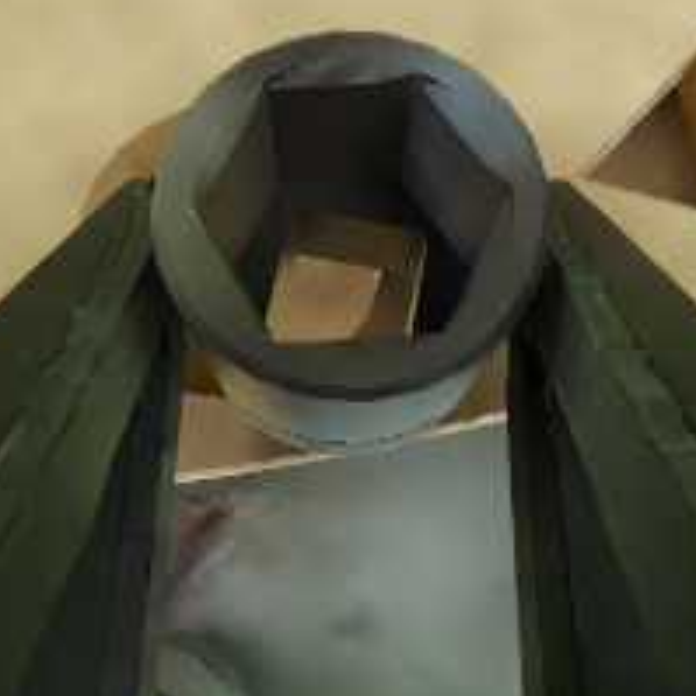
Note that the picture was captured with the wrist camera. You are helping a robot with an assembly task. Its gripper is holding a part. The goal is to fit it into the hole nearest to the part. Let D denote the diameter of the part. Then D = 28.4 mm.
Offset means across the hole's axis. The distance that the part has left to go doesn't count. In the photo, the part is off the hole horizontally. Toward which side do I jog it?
The left side
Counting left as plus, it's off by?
-12.8 mm
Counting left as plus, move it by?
12.8 mm
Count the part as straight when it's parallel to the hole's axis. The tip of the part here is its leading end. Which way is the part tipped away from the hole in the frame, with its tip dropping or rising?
dropping
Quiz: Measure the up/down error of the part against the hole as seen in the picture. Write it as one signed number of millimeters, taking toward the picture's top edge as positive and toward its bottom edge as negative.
-8.9 mm
